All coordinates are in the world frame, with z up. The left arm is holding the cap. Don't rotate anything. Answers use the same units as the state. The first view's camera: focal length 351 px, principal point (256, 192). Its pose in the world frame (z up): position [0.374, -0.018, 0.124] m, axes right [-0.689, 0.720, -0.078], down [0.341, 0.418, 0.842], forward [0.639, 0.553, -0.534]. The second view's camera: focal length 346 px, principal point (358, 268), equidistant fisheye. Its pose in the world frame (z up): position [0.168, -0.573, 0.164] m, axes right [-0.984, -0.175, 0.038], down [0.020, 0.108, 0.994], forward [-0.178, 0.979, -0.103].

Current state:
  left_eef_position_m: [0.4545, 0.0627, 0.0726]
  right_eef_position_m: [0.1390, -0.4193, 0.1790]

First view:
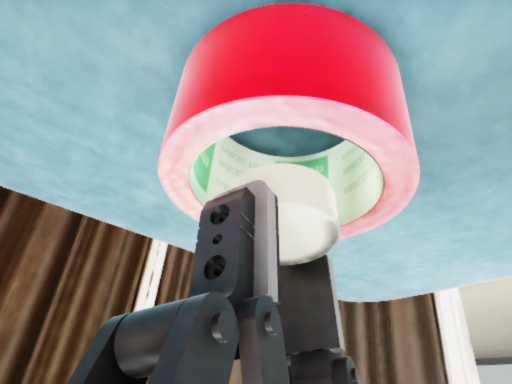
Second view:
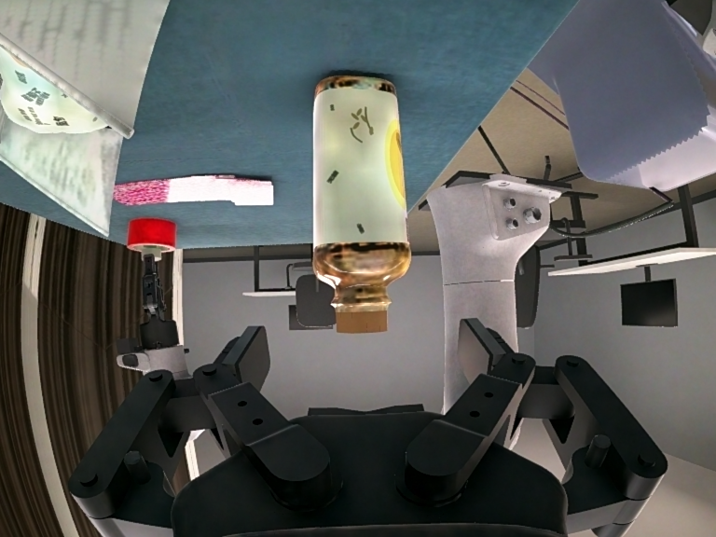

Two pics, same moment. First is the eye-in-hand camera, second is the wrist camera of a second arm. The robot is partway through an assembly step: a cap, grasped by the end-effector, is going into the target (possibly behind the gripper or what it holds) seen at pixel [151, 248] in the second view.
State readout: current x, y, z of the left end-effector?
[0.4545, 0.0627, 0.0726]
